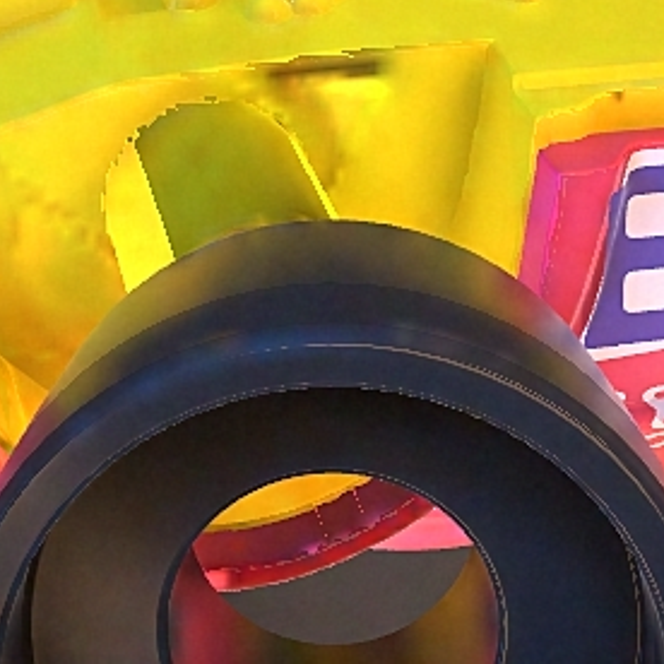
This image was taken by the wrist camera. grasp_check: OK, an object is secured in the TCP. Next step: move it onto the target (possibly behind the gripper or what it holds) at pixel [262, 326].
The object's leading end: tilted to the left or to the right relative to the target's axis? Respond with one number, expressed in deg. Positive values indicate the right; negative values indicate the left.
11
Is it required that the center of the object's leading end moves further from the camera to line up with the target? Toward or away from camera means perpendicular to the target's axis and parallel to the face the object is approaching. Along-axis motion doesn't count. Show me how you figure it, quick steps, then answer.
Leading end at [332, 506], target at [262, 326]
Gap along the axis ≈ 20.4 mm
Pushed straight on, it lands at [267, 347]
Its miss has a component of 21.1 px further from the camera
Scale that way ≈ 9.8 px/mm
Offset = 21.1 / 9.8 = 2.2 mm
Final answer: No
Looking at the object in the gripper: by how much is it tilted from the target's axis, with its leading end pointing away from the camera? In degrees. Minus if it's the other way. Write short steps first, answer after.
Leading end at [332, 506]
10 mm back along its center line: [332, 584]
If it were straight, that would be at [371, 604]
The difference has a component of 29.3 px nearer to the camera
At about 11.38 px/mm, that's 29.3 / 11.38 = 2.6 mm
Its back end leans asin(2.6 / 10) = 15° that way, so its leading end points further from the camera
Final answer: 15
